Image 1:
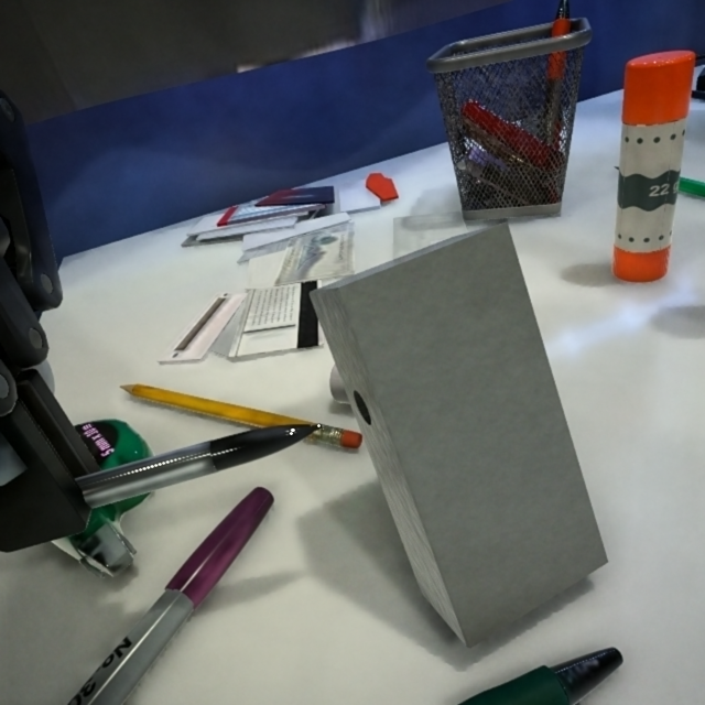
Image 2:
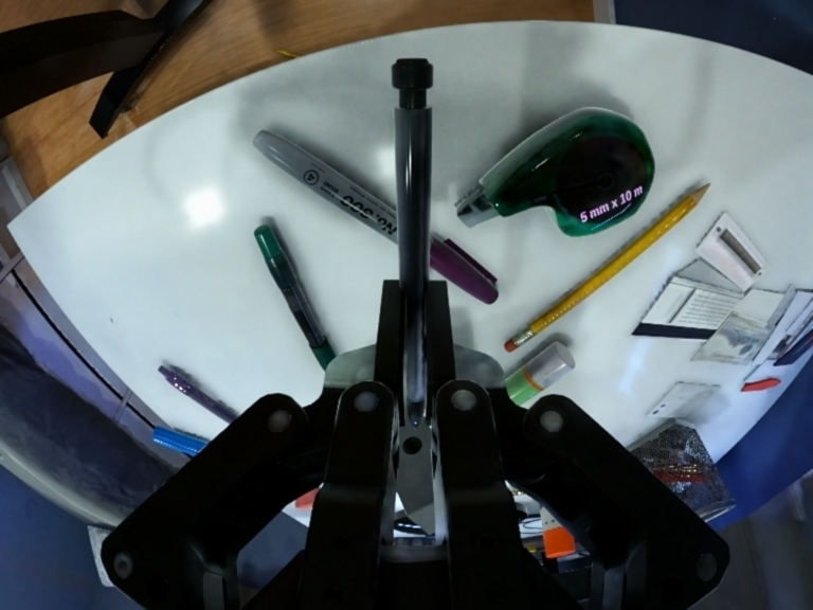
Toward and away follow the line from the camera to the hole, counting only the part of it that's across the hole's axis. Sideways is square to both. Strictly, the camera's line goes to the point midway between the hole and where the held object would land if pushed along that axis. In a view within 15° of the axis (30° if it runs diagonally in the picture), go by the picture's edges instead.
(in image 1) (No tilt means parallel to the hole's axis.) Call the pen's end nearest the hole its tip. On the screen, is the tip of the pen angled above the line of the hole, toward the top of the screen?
No

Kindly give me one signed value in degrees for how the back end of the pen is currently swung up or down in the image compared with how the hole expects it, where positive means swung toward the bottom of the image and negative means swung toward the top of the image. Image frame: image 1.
-9°

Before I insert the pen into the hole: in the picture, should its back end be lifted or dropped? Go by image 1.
Dropped

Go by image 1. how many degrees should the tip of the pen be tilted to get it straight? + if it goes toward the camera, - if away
-11°

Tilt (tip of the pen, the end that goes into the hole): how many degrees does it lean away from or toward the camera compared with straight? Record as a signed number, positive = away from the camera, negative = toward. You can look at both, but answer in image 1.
-11°

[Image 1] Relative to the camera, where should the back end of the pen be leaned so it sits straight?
Toward the camera

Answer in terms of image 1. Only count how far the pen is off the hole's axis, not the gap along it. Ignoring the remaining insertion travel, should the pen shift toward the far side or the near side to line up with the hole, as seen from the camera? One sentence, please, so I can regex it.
It should shift toward the near side.

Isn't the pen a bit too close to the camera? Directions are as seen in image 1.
No
